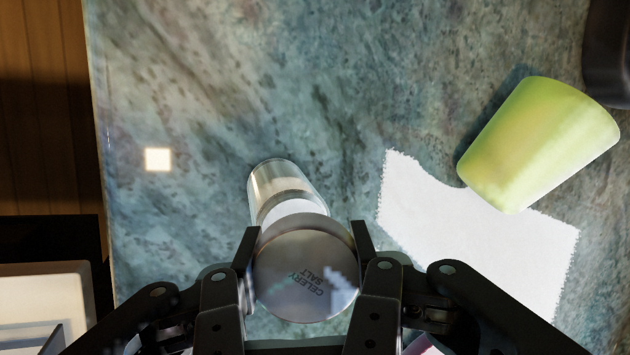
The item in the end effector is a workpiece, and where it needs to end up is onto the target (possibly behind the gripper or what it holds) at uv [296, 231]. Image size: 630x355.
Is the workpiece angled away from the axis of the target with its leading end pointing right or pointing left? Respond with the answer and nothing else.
Right
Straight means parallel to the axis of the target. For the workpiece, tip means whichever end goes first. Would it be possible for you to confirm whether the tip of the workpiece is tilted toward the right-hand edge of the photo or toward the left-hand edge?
It is tilted toward the right-hand edge.
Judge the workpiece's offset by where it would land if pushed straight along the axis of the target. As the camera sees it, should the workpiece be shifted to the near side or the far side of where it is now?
the far side
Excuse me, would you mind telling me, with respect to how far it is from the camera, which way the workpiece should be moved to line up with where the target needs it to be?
Farther from the camera
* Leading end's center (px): [305, 259]
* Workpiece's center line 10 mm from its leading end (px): [305, 272]
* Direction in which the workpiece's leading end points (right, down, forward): [-0.01, -0.28, 0.96]
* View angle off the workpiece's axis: 30°
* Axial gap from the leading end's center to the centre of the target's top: 32 mm
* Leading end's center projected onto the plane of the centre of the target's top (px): [293, 228]
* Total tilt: 13°
